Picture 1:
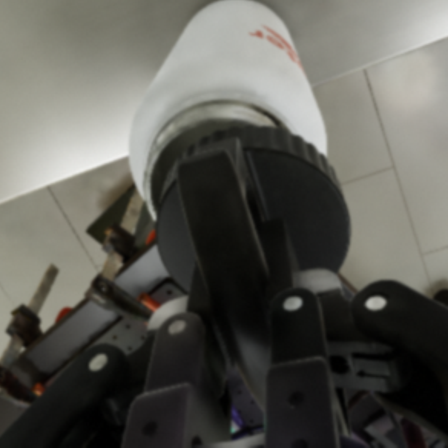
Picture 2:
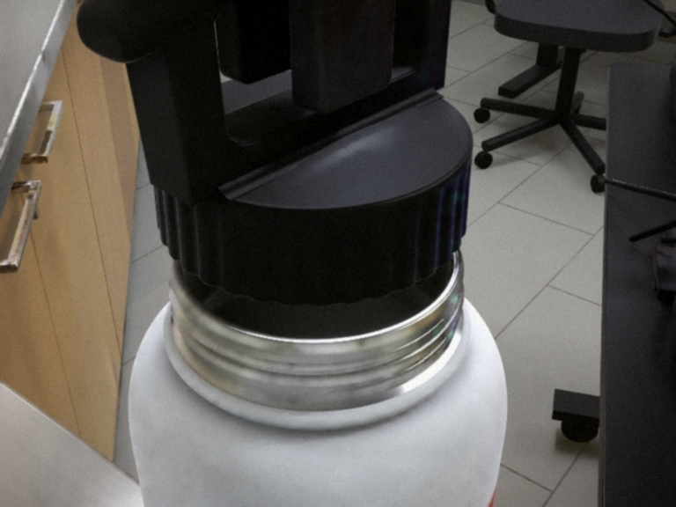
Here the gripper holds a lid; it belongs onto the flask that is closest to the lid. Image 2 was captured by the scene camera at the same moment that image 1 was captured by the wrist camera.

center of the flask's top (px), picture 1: (224, 192)
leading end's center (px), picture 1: (252, 206)
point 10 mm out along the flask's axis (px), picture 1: (222, 205)
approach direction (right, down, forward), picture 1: [0.02, -0.38, 0.92]
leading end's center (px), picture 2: (312, 216)
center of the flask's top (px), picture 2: (317, 252)
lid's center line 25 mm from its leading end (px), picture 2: (312, 114)
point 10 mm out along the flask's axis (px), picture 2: (316, 211)
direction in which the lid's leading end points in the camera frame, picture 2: [-0.02, 0.82, 0.57]
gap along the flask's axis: 2.0 mm
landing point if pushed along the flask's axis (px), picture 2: (312, 223)
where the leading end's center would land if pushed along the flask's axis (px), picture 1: (252, 204)
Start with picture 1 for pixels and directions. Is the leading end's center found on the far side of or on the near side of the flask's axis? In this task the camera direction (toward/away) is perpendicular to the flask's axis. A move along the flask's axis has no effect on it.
far side
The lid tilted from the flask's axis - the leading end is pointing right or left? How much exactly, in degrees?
right, 2°
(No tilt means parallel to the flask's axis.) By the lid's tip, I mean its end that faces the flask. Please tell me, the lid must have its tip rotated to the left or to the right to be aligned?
To the left.
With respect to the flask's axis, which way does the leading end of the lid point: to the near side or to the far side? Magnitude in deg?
0°
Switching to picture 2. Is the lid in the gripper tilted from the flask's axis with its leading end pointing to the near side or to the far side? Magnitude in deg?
far side, 1°
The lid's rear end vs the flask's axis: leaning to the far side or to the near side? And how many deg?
near side, 1°
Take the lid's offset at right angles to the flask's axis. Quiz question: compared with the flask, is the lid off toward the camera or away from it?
Away from it
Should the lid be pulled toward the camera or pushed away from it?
pulled
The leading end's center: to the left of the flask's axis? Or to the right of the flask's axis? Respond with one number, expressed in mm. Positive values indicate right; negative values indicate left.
-0.8
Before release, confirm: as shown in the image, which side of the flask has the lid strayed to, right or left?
Left
